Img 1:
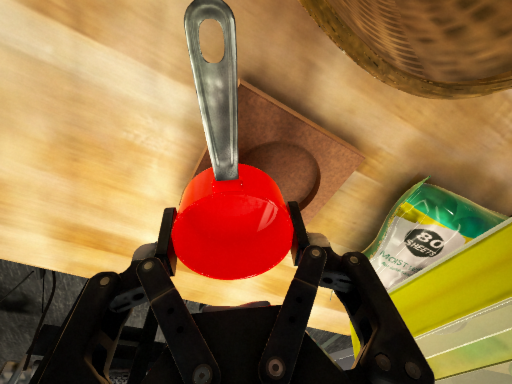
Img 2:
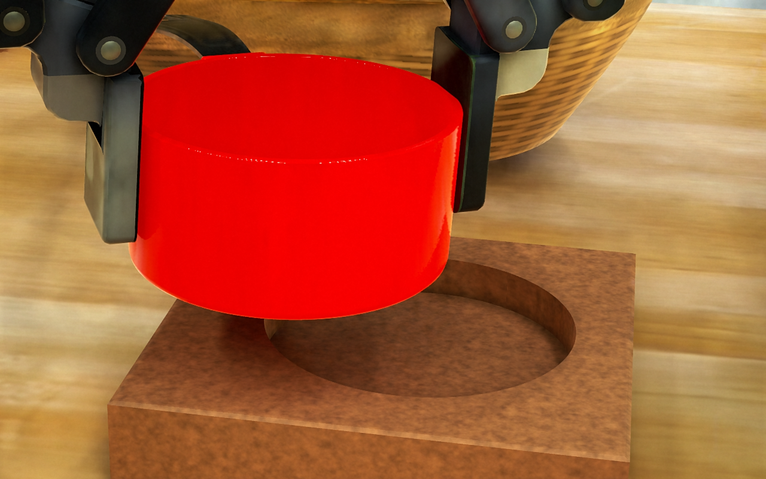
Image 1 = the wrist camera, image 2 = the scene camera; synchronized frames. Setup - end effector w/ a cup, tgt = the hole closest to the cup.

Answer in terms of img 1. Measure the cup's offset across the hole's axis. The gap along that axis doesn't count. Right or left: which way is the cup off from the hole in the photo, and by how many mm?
Left, 33.2 mm
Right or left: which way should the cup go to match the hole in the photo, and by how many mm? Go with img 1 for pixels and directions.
Right, 33.2 mm
